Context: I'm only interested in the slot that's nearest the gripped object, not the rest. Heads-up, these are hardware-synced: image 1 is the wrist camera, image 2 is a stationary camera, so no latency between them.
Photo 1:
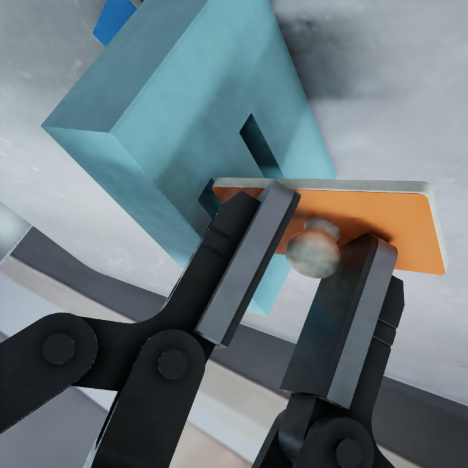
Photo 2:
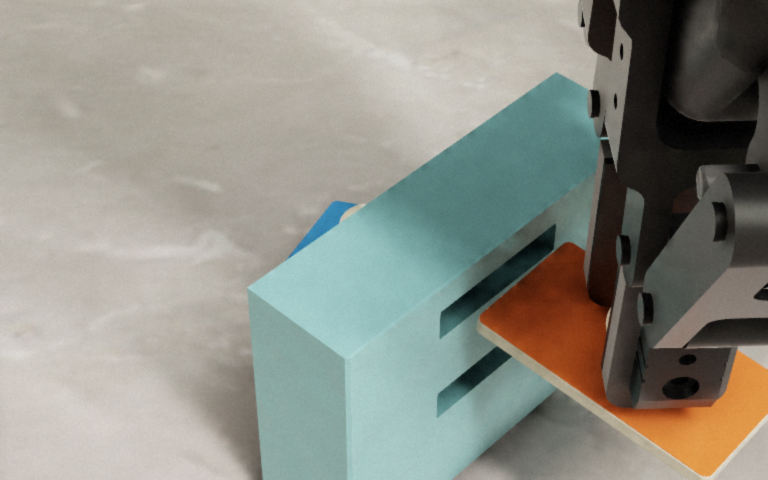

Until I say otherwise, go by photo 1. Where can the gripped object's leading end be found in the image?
(237, 217)
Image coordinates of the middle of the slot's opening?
(231, 225)
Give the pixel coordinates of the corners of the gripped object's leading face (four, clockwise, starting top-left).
(214, 176), (260, 242), (256, 251), (209, 186)
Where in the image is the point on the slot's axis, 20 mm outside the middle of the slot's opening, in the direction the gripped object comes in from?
(291, 239)
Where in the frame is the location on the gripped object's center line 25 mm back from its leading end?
(318, 223)
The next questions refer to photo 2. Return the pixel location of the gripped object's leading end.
(521, 283)
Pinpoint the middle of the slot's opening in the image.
(499, 280)
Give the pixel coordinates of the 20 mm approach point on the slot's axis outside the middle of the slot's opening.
(578, 331)
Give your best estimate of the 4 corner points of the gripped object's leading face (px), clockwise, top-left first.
(474, 318), (567, 238), (564, 250), (472, 329)
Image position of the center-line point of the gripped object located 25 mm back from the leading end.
(624, 352)
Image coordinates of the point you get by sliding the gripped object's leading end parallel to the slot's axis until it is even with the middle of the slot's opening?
(509, 275)
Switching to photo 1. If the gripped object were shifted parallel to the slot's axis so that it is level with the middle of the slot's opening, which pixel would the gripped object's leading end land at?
(228, 215)
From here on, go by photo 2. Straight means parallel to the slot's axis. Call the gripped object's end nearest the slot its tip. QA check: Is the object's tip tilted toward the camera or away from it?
The tip is tilted 6° toward the camera.
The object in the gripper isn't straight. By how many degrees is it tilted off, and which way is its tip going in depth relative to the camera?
6°, tip toward the camera
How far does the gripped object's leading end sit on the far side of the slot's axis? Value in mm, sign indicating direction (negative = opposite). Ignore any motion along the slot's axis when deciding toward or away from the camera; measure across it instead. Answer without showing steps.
3.1
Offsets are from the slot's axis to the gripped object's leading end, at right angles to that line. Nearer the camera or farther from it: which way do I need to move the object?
Nearer the camera.
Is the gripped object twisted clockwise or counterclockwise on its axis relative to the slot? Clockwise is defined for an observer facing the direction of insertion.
Clockwise
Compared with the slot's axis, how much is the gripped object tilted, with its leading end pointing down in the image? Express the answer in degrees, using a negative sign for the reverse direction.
-1
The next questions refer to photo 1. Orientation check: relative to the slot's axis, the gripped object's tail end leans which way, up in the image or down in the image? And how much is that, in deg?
Up, 6°
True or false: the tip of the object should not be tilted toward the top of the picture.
False
